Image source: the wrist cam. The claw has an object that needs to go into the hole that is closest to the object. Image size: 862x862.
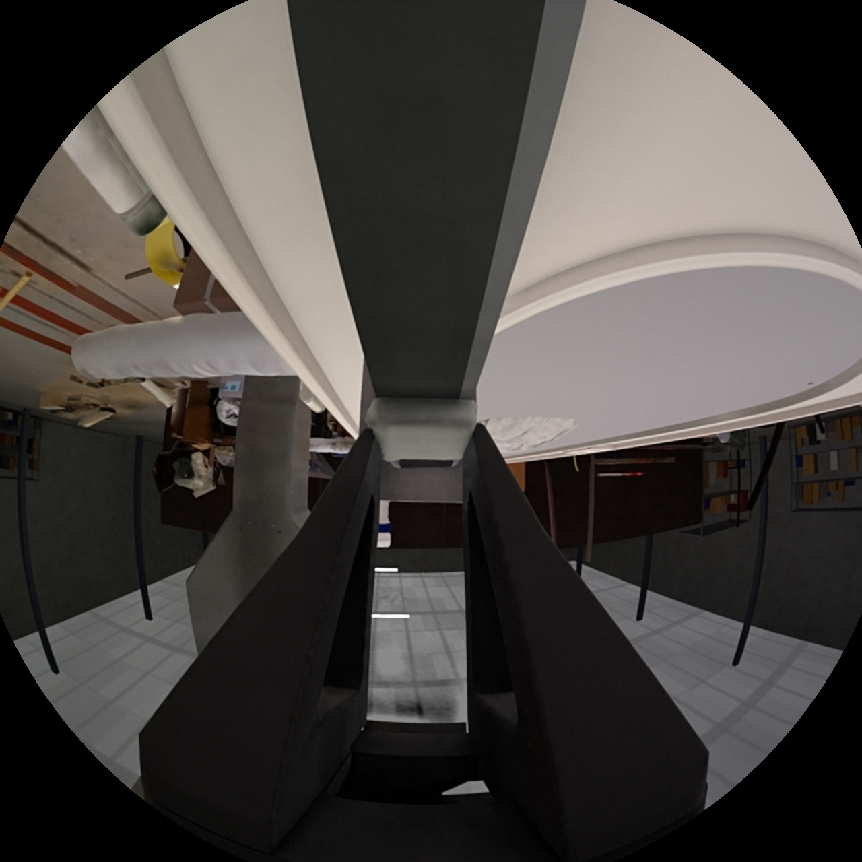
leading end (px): (423, 451)
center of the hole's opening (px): (425, 456)
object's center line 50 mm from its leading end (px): (426, 341)
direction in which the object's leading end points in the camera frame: [-0.03, 0.34, 0.94]
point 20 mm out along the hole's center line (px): (424, 451)
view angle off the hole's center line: 4°
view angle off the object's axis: 16°
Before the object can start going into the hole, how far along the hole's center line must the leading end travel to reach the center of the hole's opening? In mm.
Unclear from nearly end-on: probably 15 to 27 mm. A side view would help.
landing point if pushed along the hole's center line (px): (424, 456)
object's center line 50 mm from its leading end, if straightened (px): (415, 419)
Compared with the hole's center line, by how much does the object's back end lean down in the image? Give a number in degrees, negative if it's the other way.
-12
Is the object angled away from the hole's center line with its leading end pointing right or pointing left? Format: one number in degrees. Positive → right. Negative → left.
-1
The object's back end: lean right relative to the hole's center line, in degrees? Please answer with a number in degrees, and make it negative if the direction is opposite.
+1
